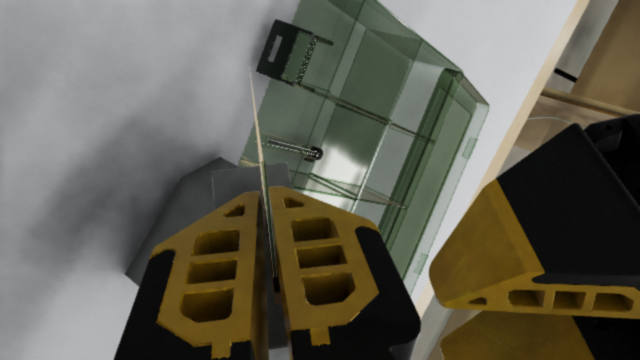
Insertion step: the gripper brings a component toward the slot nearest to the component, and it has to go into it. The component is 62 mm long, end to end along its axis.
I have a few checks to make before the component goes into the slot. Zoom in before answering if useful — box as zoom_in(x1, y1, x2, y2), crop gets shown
zoom_in(100, 70, 390, 360)
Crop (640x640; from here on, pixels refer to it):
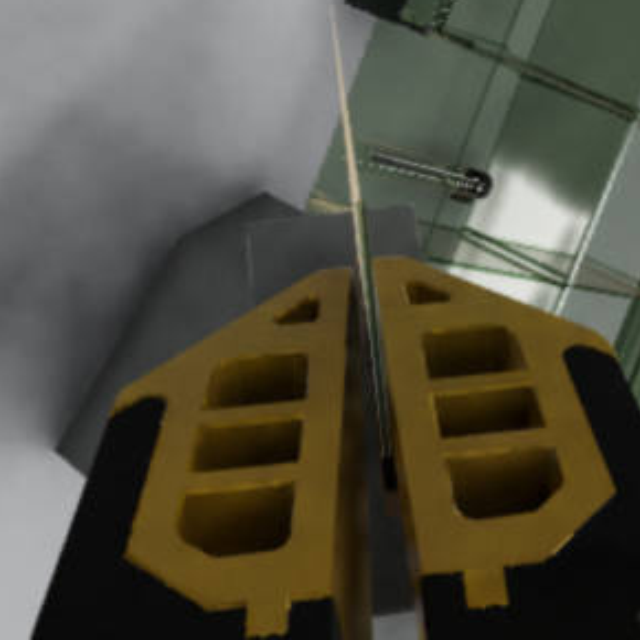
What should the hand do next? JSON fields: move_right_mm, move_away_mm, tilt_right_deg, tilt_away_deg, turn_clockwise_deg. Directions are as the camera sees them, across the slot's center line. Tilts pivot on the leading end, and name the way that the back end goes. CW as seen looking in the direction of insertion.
{"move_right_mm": 0.5, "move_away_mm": 0.1, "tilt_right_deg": 0, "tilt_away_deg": -11, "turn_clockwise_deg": 0}
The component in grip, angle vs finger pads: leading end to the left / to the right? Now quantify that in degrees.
1 deg left
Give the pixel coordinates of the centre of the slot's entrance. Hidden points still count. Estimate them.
(379, 372)
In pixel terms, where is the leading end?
(374, 355)
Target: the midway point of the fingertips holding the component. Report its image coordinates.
(368, 294)
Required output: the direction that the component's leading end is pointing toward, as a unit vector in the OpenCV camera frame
[-0.02, 0.62, 0.78]
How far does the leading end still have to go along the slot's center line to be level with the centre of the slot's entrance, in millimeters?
8.0 mm
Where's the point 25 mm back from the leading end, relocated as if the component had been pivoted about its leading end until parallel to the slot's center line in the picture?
(366, 290)
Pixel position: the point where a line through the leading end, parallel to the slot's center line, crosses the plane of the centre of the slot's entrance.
(376, 373)
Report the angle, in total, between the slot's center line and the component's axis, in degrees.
11
